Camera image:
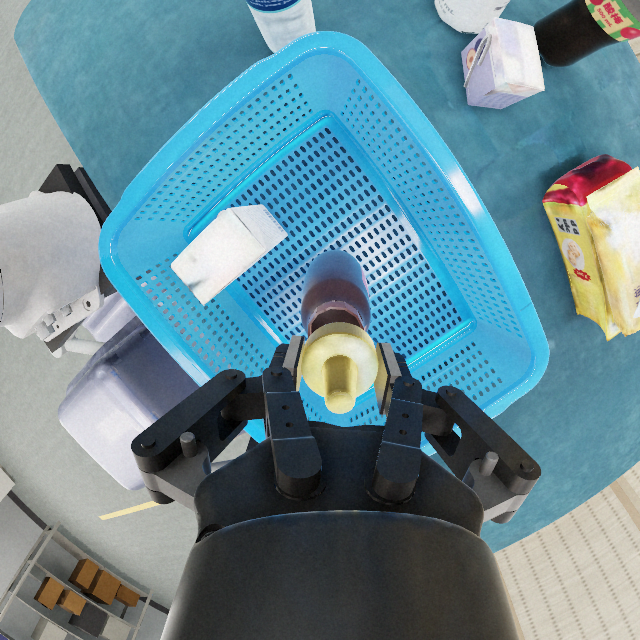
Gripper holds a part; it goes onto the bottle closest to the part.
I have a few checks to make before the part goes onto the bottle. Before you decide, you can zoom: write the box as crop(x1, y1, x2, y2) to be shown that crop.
crop(240, 270, 410, 440)
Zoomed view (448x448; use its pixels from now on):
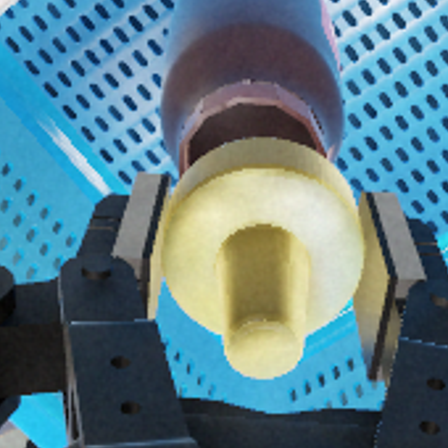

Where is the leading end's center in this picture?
(262, 225)

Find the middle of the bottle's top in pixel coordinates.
(251, 167)

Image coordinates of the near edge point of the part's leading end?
(262, 136)

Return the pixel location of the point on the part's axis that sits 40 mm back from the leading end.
(263, 335)

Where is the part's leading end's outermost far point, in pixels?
(261, 306)

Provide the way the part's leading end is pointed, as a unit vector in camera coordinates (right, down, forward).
[0.05, -0.36, 0.93]

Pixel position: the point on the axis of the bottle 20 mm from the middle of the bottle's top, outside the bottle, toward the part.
(251, 206)

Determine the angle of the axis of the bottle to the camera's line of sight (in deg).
23°

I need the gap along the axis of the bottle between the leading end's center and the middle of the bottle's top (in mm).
19.0 mm

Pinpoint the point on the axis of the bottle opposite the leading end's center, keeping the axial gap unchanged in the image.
(251, 204)

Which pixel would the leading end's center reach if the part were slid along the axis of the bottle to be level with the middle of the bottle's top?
(261, 187)

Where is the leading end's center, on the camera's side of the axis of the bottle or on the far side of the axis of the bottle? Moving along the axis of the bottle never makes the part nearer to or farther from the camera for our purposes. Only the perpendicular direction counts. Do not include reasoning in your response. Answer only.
far side

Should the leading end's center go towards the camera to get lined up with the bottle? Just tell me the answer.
yes

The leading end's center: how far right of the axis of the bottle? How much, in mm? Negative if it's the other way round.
2.2

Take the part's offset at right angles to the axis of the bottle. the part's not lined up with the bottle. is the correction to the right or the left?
to the left
